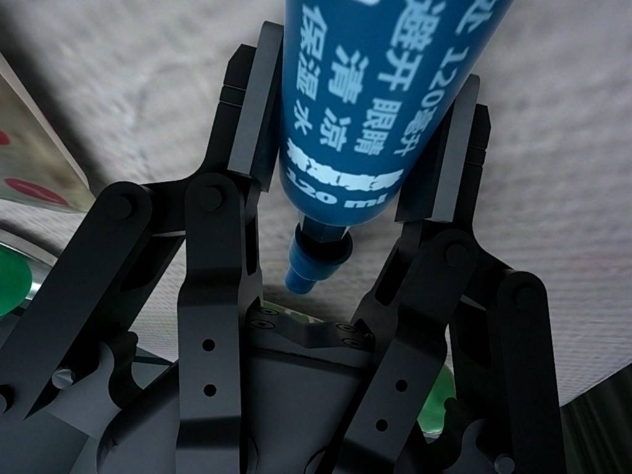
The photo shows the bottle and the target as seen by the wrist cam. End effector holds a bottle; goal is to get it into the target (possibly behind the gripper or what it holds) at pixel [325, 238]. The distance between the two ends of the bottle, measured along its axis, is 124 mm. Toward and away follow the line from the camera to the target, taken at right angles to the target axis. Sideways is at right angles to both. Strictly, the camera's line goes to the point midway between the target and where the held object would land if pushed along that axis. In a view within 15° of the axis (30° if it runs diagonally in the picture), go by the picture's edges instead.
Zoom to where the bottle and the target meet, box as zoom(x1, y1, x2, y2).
zoom(170, 0, 460, 290)
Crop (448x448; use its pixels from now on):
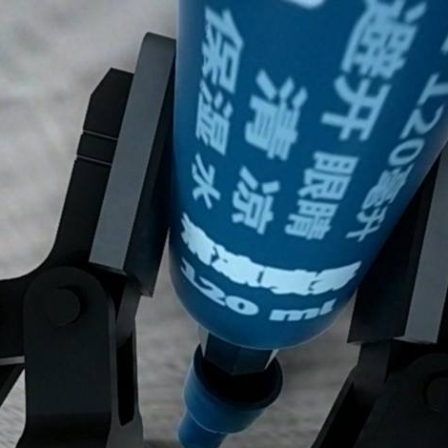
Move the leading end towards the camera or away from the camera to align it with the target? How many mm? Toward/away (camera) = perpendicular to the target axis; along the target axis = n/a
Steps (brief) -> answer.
Leading end at (238, 340), target at (239, 367)
Gap along the axis ≈ 12.6 mm
Pushed straight in, it lands at (224, 366)
Its miss has a component of 6.4 px towards the camera
Scale that way ≈ 2.63 px/mm
Offset = 6.4 / 2.63 = 2.4 mm
Answer: away, 2.4 mm
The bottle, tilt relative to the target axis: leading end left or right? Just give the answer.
right
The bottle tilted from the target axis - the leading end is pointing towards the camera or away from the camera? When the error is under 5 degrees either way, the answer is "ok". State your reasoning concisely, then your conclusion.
If it were straight, the bottle would be seen about 43° from end-on
It's seen about 35° from end-on
Its back end leans 43 - 35 = 8° towards the camera, so its leading end points away from the camera
Answer: away
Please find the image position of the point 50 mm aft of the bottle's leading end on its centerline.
(287, 177)
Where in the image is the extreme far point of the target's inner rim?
(254, 342)
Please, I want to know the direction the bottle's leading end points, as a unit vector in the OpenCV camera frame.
[-0.14, 0.50, 0.85]
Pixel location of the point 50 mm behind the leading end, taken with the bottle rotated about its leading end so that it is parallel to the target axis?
(330, 172)
